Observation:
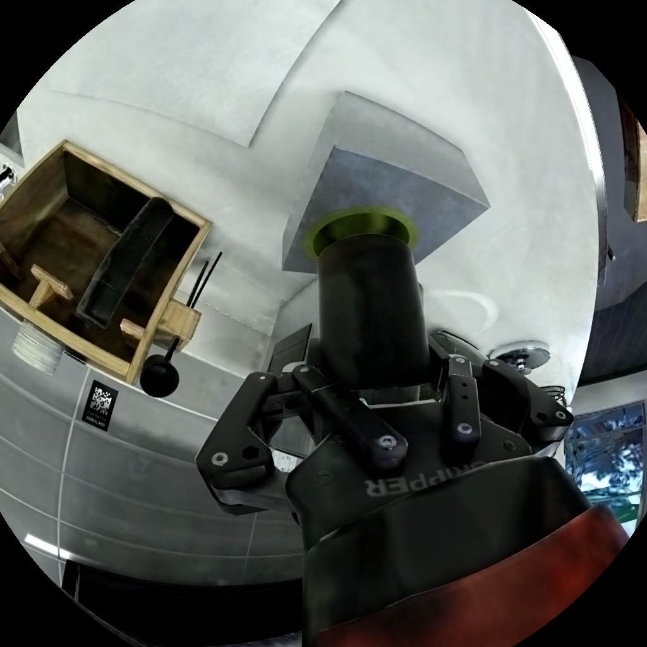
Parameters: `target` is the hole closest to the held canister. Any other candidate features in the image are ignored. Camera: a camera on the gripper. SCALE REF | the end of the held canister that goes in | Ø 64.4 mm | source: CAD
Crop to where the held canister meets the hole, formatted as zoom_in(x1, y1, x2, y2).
zoom_in(130, 100, 440, 410)
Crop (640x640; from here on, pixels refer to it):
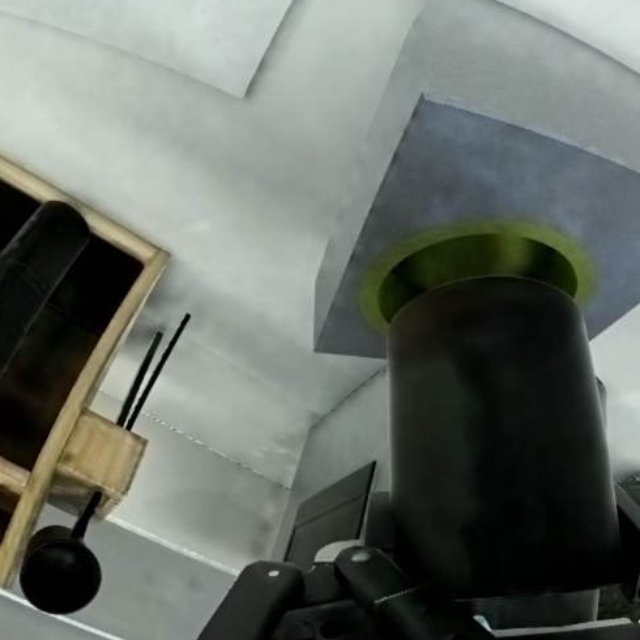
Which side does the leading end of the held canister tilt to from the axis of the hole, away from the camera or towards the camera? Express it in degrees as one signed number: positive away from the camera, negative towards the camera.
1
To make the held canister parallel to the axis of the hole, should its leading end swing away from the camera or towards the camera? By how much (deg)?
Towards, 1°
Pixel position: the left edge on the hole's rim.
[379, 311]
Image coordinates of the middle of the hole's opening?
[478, 298]
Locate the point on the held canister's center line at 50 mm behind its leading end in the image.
[500, 480]
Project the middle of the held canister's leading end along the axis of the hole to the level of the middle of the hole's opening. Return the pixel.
[481, 305]
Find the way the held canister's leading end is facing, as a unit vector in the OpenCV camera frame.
[-0.04, -0.96, 0.29]
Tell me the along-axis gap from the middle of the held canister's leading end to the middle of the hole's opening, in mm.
9.4 mm
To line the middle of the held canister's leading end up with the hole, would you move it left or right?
Left
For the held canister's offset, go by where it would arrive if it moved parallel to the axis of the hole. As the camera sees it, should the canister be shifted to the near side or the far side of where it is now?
the near side
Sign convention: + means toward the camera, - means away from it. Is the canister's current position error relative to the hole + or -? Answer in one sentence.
The error is -.
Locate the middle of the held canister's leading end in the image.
[484, 330]
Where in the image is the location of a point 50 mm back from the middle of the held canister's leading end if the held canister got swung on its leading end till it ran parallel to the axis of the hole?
[502, 481]
